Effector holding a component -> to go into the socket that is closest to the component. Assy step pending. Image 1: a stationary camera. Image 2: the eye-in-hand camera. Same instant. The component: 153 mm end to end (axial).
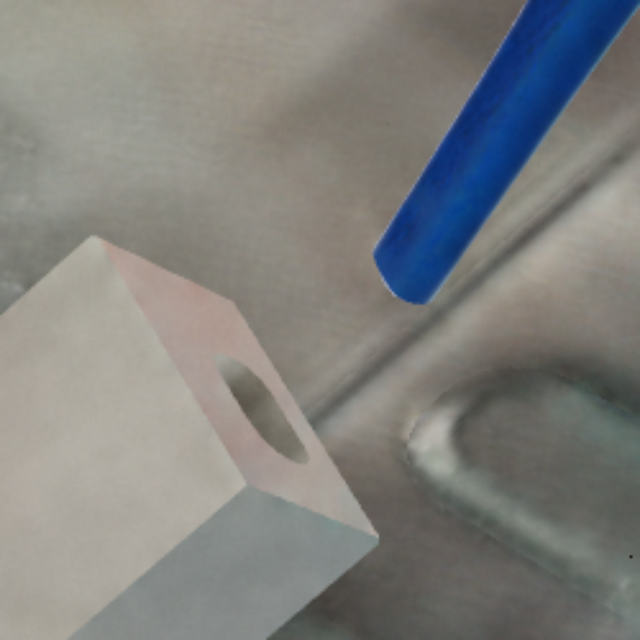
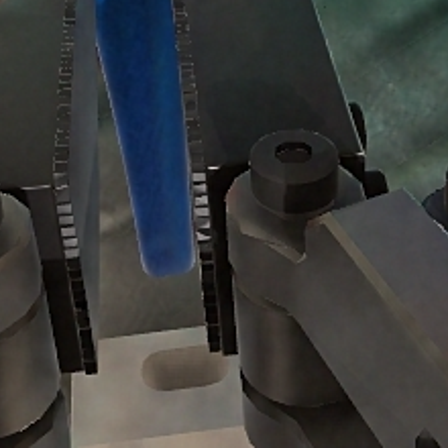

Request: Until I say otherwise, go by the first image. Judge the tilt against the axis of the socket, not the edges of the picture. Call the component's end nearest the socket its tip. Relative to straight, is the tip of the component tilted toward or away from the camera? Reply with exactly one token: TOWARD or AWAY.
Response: AWAY

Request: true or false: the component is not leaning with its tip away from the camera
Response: false

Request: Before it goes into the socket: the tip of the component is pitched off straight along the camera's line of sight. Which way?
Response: Away from the lens

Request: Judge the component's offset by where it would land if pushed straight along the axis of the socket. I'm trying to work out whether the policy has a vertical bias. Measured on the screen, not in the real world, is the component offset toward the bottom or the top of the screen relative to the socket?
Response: Top

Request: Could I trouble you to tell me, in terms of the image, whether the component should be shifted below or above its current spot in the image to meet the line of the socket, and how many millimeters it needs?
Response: Below, 1 mm

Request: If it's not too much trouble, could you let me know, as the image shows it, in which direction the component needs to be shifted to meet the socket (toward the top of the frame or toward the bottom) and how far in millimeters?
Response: Toward the bottom of the frame, 1 mm

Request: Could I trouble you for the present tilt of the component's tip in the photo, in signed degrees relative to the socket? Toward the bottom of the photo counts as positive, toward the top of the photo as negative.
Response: +13°
